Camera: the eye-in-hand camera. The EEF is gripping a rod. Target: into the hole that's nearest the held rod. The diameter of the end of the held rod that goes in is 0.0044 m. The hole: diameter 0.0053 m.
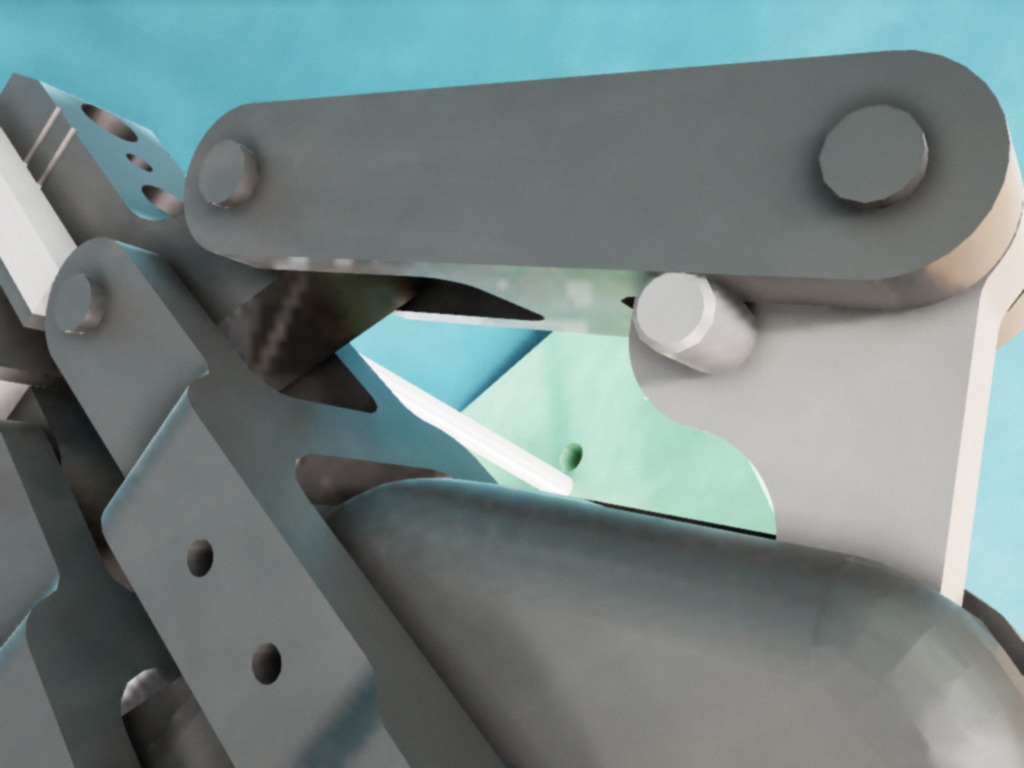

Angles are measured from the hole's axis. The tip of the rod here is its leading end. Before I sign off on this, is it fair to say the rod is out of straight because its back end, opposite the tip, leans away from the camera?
Yes
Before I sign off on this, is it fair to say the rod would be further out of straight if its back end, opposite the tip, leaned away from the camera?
Yes
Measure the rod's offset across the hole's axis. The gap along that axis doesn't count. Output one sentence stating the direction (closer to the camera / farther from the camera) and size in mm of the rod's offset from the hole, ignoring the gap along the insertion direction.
The rod is 3.0 mm closer to the camera.
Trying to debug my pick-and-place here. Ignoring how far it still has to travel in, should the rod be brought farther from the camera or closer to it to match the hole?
Farther
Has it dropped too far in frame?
Yes
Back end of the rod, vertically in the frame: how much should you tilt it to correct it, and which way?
2.7°, down
